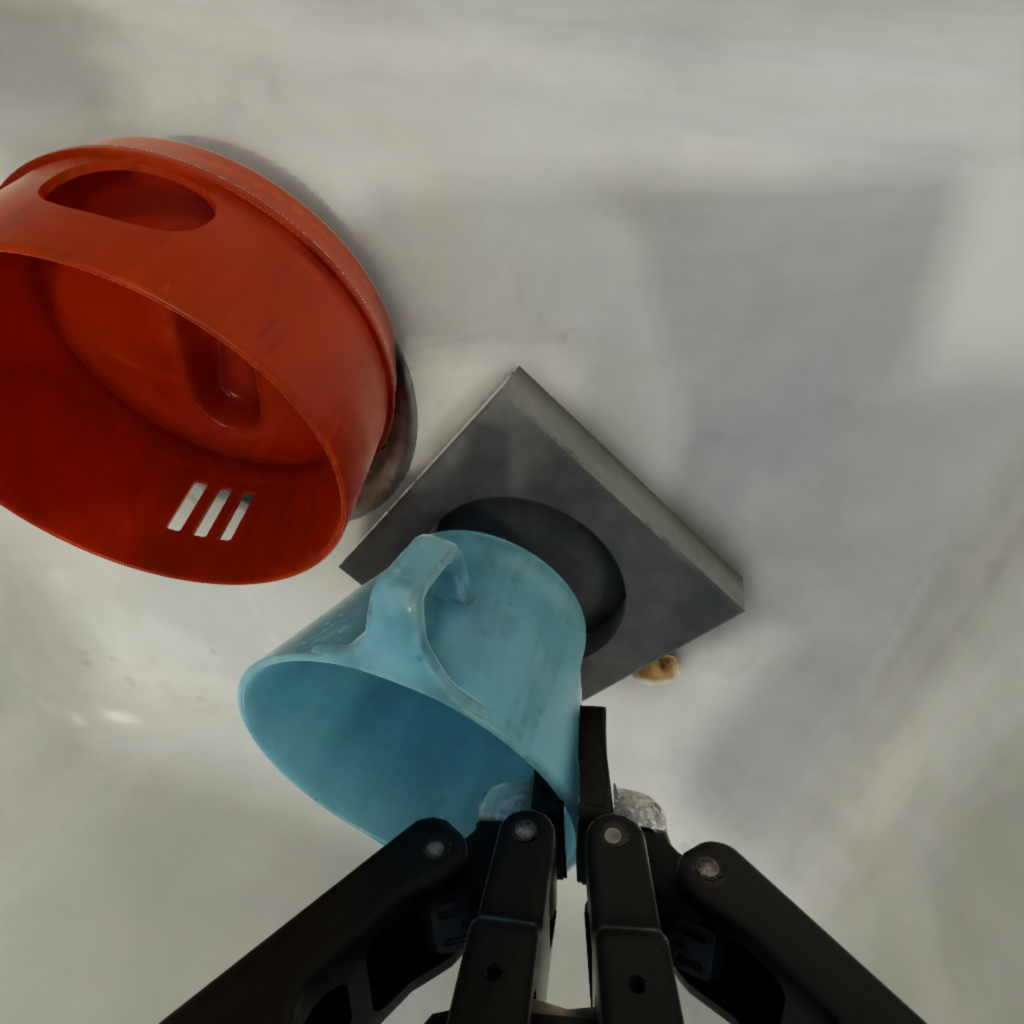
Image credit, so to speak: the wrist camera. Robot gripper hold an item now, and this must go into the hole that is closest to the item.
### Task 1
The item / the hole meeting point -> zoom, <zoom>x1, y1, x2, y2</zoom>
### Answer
<zoom>330, 460, 740, 870</zoom>
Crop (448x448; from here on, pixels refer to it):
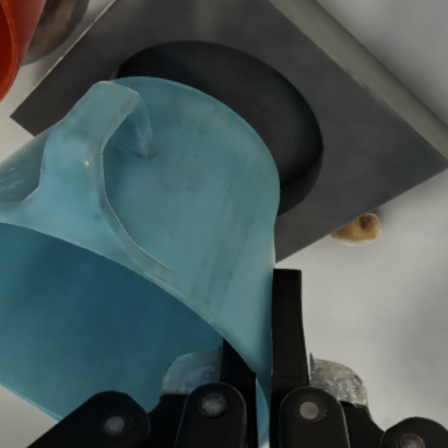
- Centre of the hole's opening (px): (207, 140)
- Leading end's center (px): (175, 157)
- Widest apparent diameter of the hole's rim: 231 px
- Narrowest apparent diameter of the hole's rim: 173 px
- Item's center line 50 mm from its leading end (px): (104, 296)
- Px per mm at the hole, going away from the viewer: 2.3
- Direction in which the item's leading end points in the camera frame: [0.33, -0.60, 0.73]
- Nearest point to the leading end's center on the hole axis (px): (199, 158)
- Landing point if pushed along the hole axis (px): (183, 139)
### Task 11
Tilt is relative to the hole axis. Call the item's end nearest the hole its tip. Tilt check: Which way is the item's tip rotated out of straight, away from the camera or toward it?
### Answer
The tip is rotated 8° toward the camera.
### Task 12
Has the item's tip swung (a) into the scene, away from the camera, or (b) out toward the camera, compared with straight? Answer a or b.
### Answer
b
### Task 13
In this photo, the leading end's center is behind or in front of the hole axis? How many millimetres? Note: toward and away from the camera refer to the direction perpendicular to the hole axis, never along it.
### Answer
Behind, 3.7 mm
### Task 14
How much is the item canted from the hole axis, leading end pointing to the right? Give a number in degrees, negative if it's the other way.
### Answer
2
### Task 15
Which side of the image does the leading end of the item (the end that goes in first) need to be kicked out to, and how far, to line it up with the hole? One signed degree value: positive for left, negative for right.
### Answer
2°
